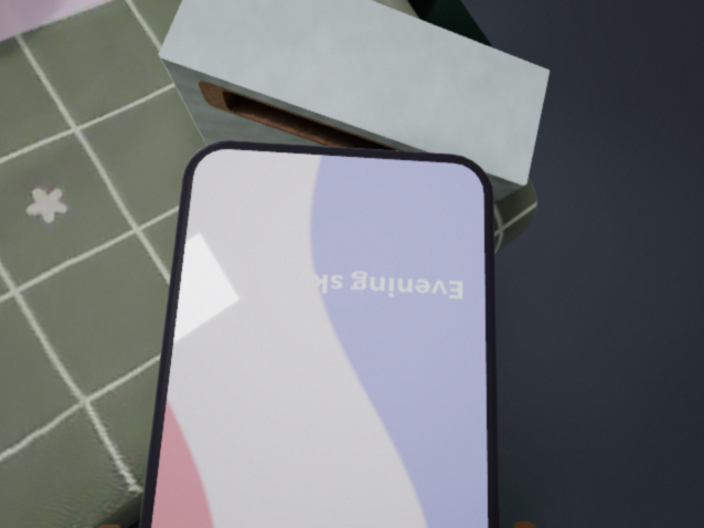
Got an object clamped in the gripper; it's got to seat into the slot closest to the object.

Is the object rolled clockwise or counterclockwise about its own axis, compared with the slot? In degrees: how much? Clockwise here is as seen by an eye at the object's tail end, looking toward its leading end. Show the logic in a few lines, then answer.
Across its leading end, its midline runs from (213, 145) to (468, 160)
Matched to the slot, that would run from (209, 138) to (462, 166)
So it's rolled about 6° counterclockwise
=> Counterclockwise, 6 deg
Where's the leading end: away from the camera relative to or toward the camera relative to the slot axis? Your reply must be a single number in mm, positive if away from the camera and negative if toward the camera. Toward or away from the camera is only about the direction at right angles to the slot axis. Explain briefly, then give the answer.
Leading end at (342, 152), slot at (337, 139)
Gap along the axis ≈ 16.1 mm
Pushed straight in, it lands at (360, 95)
Its miss has a component of 48.7 px toward the camera
Scale that way ≈ 2.0 px/mm
Offset = 48.7 / 2.0 = 24.4 mm
=> -24.4
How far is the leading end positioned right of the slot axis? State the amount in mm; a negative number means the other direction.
2.3
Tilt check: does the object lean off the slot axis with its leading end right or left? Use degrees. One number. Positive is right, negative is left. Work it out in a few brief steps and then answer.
Leading end at (342, 152)
50 mm back along its center line: (331, 368)
If it were straight, that would be at (277, 360)
The difference has a component of 54.1 px right
At about 4.63 px/mm, that's 54.1 / 4.63 = 11.7 mm
Its tail end leans asin(11.7 / 50) = 14° that way, so its leading end points left
=> -14
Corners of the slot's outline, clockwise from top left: (220, 88), (451, 169), (437, 182), (227, 110)
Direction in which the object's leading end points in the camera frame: [0.04, -0.99, 0.15]
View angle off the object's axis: 64 deg
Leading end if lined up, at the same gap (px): (322, 185)
